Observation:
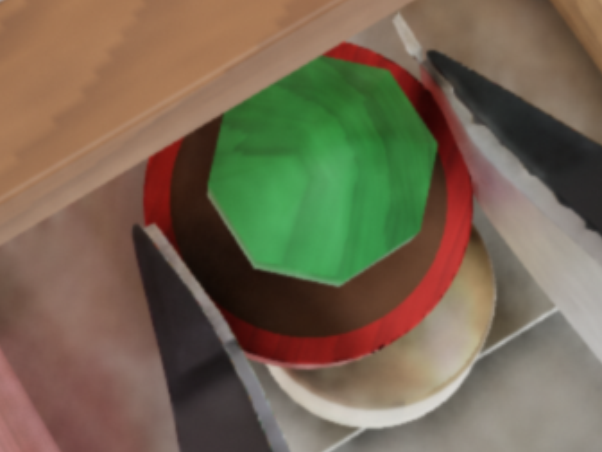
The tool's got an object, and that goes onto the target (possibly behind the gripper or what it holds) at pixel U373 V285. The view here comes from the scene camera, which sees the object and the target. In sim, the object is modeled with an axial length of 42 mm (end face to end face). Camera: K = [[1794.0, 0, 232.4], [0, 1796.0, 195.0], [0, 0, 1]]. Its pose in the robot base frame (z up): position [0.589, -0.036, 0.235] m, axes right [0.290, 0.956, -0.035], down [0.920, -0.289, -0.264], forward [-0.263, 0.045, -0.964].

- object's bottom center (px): (303, 210)
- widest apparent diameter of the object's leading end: 316 px
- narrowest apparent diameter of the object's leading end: 310 px
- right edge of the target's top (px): (495, 284)
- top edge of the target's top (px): (371, 168)
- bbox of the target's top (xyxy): [253, 170, 495, 406]
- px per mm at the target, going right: 8.2
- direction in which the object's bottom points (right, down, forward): [-0.02, 0.15, 0.99]

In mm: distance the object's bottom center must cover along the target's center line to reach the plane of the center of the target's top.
Unclear from nearly end-on: probably 0 to 21 mm. A side view would settle it.
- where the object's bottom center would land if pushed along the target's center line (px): (303, 220)

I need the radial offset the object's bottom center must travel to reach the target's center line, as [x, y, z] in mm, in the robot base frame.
[10.3, 5.7, 0.0]

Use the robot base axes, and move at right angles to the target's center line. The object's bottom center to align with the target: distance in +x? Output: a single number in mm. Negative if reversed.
10.3

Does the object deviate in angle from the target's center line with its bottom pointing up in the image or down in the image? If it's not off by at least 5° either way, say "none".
up

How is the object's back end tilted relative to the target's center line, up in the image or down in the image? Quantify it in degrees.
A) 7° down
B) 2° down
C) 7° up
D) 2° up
A

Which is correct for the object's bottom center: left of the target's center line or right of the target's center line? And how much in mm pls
left, 8.4 mm

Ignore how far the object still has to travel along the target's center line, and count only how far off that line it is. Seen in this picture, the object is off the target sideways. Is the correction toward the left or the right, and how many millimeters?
Toward the right, 8.4 mm

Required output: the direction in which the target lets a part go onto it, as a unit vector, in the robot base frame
[0.00, 0.00, -1.00]

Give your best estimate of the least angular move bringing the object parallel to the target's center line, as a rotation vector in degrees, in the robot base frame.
[1, -7, 0]

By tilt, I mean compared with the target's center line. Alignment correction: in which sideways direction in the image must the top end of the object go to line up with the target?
Left

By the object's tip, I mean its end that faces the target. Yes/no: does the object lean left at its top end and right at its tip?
no

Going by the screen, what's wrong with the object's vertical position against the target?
It's high

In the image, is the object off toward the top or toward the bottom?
Top
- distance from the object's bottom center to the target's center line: 11.8 mm
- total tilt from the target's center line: 8°
